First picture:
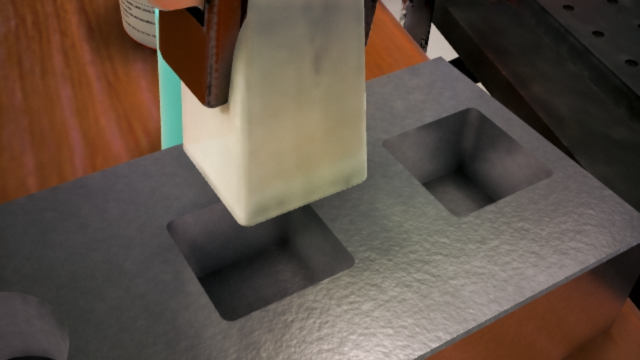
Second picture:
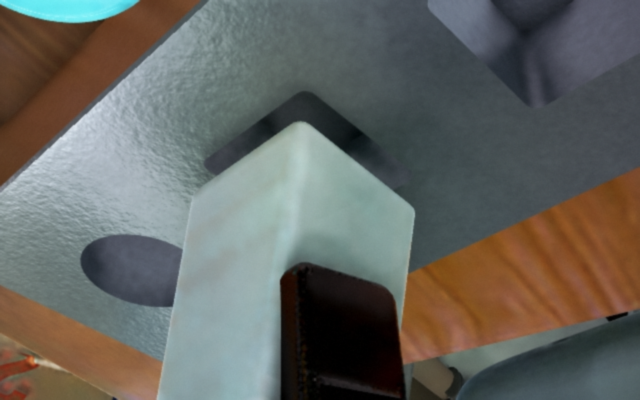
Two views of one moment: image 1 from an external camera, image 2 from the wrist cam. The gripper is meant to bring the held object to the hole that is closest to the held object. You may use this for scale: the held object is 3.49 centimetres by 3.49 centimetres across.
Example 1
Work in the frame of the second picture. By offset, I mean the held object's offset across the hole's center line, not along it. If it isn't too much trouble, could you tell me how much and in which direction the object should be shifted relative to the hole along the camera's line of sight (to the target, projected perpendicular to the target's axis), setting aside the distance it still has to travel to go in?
10.5 mm away from the camera
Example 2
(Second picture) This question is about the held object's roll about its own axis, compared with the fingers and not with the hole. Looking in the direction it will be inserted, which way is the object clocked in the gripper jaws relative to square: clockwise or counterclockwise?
Clockwise
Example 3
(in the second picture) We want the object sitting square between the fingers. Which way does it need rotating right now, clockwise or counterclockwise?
It needs rotating counterclockwise, by 7°.
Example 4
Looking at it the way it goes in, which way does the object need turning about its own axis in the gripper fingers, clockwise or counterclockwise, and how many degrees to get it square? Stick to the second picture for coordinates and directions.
7° counterclockwise
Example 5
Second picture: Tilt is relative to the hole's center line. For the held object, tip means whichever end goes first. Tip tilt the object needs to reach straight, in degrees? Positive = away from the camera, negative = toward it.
-2°
